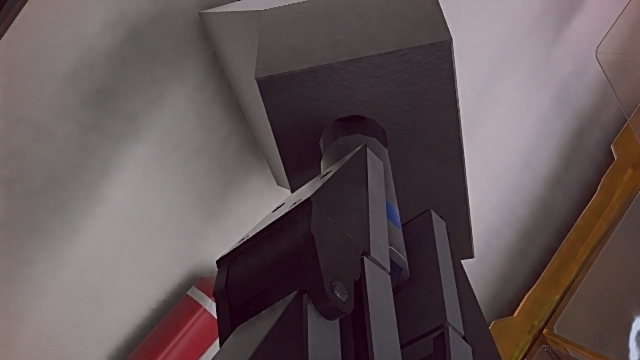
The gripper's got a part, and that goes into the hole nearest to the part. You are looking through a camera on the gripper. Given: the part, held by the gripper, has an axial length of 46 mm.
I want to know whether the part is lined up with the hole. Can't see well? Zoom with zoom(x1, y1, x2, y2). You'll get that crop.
zoom(280, 70, 430, 220)
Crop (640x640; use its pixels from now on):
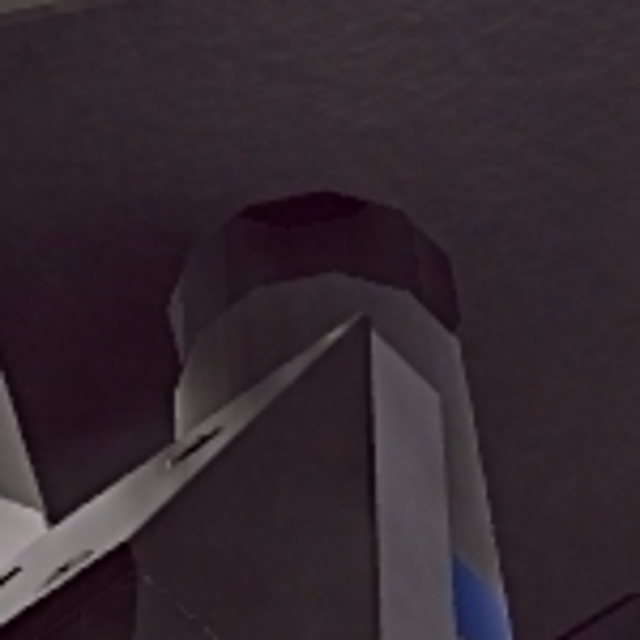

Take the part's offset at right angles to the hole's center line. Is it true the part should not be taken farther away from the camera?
No

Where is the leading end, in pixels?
(322, 396)

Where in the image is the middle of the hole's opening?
(314, 313)

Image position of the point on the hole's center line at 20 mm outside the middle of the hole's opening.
(331, 492)

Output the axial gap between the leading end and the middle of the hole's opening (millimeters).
12.9 mm

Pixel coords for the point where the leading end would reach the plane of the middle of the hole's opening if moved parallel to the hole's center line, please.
(312, 285)
